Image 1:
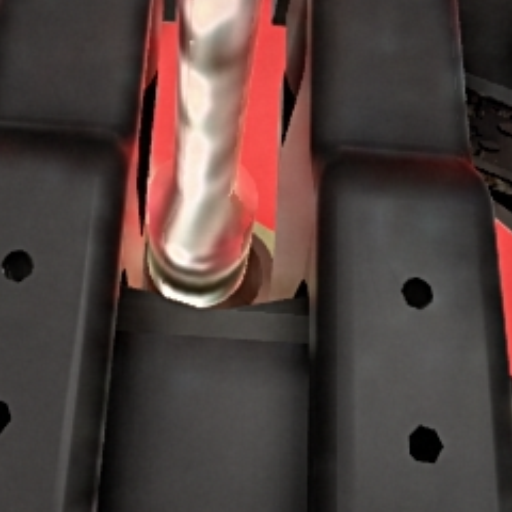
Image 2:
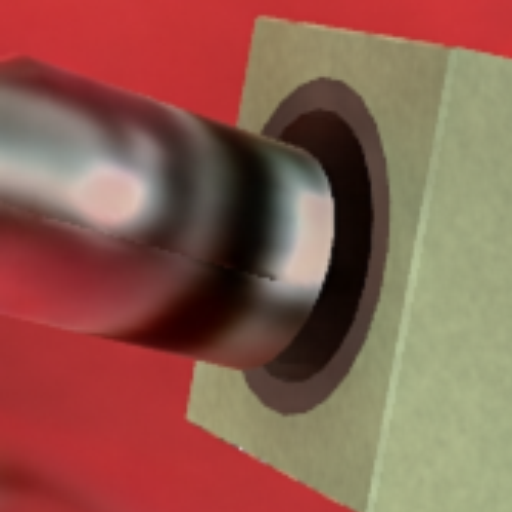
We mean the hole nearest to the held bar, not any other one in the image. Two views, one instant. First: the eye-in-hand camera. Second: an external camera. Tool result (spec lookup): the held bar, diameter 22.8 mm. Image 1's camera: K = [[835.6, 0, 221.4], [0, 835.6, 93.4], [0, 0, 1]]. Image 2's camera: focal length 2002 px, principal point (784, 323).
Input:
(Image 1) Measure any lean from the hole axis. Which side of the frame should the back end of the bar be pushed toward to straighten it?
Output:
Left
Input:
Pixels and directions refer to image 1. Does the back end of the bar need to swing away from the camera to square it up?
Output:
Yes
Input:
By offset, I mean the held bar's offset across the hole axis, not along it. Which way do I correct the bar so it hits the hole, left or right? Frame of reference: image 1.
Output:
right
